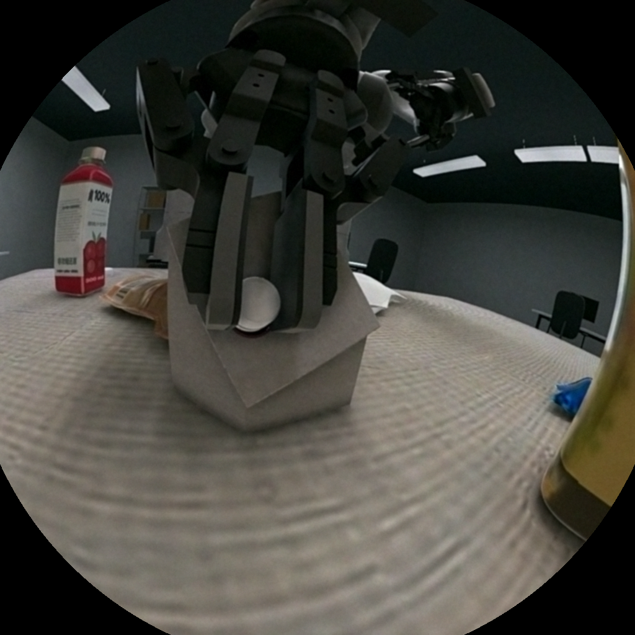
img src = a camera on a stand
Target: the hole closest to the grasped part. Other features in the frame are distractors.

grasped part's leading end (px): [249, 307]
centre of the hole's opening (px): [251, 313]
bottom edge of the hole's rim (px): [250, 336]
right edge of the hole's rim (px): [273, 315]
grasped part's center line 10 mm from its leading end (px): [258, 299]
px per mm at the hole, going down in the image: 2.9
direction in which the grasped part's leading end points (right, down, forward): [-0.48, 0.17, 0.86]
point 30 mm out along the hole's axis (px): [266, 283]

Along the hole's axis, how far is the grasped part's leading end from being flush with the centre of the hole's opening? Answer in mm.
Hard to tell when looking along the axis: roughly 1 to 12 mm. A look from the side would settle it.
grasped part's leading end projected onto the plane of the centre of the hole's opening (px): [246, 314]

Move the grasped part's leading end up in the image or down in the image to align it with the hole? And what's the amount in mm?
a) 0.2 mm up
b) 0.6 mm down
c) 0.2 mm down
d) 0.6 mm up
d

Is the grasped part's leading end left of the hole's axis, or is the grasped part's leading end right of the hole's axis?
left

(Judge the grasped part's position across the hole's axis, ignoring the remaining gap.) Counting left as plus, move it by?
-1.6 mm

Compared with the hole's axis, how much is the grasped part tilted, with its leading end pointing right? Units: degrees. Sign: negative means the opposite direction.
-7
